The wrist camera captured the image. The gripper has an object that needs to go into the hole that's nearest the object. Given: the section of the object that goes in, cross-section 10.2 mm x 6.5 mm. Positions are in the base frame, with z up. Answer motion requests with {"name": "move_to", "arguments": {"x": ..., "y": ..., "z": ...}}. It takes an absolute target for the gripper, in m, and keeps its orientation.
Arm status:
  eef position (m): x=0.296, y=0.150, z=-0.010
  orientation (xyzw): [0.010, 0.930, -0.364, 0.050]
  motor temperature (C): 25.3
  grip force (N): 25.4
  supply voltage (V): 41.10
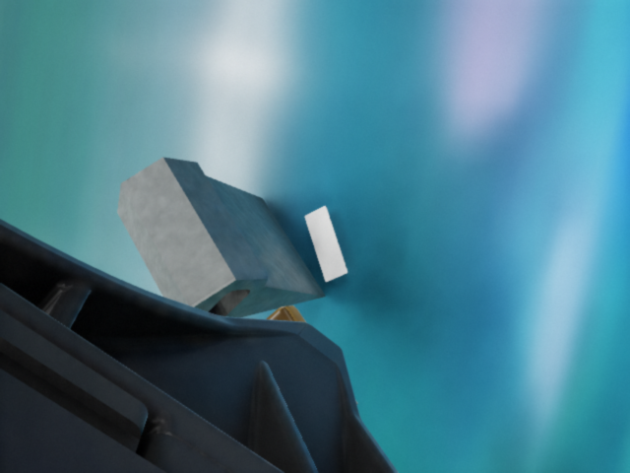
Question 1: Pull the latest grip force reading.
25.4 N

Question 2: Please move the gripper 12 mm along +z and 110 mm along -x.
{"name": "move_to", "arguments": {"x": 0.186, "y": 0.150, "z": 0.002}}
